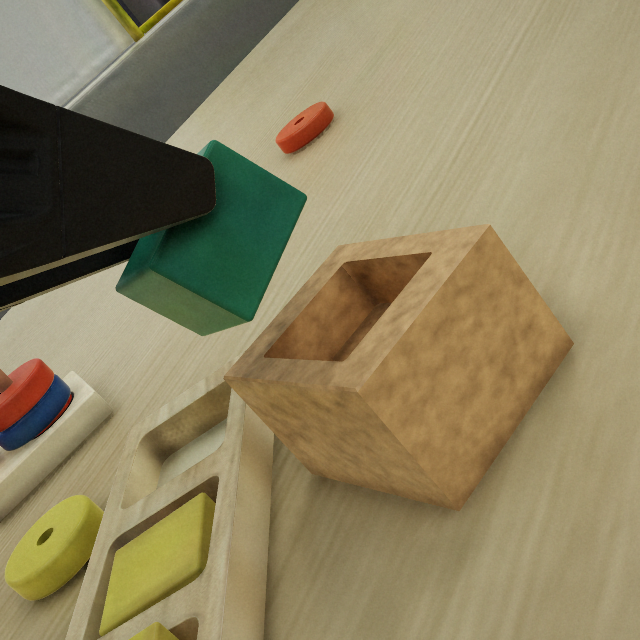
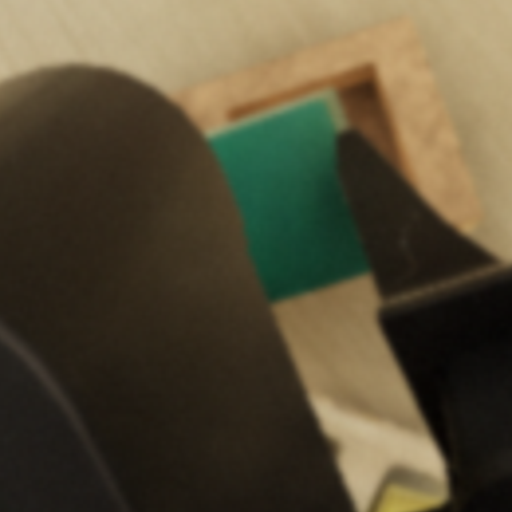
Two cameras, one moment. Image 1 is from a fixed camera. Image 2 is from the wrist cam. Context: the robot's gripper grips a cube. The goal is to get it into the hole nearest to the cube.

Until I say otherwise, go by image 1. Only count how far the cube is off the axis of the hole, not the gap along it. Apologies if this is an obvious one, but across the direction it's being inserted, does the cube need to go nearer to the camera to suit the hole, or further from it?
nearer

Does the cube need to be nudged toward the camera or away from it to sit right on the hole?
Toward it

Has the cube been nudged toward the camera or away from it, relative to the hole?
Away from it

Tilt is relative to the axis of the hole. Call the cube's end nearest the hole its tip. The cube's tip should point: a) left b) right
a

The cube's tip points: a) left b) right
b

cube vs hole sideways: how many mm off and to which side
10.5 mm, left

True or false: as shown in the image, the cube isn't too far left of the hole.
False
